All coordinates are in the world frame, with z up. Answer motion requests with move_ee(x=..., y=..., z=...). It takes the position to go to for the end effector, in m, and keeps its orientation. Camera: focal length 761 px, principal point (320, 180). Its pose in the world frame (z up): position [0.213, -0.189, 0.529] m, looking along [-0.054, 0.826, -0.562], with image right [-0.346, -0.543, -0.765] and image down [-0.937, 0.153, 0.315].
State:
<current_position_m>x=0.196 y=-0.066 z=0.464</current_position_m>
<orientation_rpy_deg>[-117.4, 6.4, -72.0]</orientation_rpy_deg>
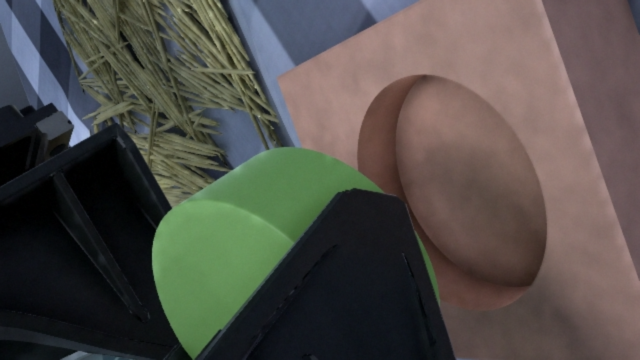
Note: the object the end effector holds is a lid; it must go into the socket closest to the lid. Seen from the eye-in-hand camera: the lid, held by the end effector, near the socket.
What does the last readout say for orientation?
[-117.4, 6.4, -72.0]
